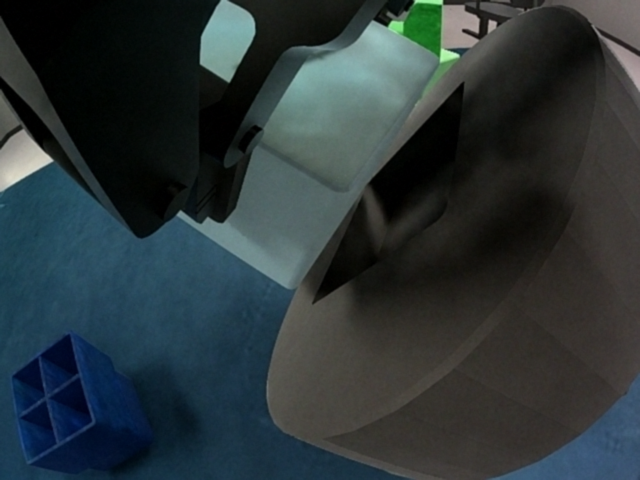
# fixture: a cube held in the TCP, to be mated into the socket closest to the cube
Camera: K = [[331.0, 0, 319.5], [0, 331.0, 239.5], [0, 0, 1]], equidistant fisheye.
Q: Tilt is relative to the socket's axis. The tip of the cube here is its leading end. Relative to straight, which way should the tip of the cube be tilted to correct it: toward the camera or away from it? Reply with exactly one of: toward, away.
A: away

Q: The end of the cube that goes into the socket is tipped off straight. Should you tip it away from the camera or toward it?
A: away

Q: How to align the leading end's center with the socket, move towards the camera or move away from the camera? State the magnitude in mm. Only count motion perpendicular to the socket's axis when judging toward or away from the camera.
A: away, 6.0 mm

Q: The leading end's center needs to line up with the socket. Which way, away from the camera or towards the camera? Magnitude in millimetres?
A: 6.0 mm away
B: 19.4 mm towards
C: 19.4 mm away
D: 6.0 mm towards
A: A

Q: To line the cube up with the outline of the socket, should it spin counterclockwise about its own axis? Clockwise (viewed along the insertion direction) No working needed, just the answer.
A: yes

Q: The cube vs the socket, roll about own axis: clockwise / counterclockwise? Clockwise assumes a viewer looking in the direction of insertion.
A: clockwise
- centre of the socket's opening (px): (390, 192)
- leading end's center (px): (366, 180)
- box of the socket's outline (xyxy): [310, 79, 464, 306]
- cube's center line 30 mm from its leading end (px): (291, 134)
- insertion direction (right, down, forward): [0.84, 0.53, 0.14]
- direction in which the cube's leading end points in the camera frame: [0.84, 0.55, -0.04]
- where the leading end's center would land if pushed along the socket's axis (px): (391, 197)
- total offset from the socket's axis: 6.2 mm
